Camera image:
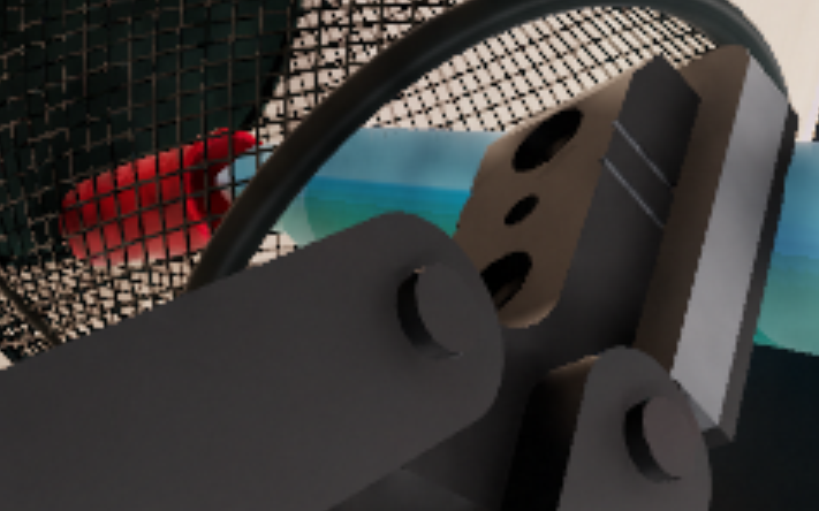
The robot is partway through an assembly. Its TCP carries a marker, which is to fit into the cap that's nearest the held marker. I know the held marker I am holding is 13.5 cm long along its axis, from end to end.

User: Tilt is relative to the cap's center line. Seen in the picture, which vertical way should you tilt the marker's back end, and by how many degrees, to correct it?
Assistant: Up, 8°
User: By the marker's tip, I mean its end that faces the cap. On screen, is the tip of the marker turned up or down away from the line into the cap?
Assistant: up
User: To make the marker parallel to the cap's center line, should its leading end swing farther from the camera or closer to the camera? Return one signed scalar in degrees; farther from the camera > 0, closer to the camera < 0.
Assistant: -10
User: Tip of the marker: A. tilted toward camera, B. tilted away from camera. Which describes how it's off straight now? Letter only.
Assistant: B
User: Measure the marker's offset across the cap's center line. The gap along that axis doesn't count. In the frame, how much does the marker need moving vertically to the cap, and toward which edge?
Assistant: 1.1 mm, toward the bottom edge
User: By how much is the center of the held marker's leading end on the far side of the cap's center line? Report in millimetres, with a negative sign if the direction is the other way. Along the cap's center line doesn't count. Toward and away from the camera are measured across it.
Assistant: -3.3
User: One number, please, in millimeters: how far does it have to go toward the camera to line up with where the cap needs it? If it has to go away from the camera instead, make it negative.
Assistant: -3.3 mm
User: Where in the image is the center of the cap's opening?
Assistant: x=235, y=187
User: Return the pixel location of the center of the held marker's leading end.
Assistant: x=226, y=181
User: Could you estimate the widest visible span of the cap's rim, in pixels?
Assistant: 101 px
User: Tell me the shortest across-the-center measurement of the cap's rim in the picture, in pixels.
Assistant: 86 px
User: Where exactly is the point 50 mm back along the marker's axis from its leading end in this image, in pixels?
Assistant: x=393, y=200
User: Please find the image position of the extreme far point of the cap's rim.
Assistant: x=277, y=176
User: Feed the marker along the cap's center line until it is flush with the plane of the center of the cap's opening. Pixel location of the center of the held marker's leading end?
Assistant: x=213, y=184
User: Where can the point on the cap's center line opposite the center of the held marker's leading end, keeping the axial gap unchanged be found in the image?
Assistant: x=248, y=183
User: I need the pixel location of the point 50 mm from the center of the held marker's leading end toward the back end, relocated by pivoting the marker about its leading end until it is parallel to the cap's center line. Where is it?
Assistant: x=445, y=123
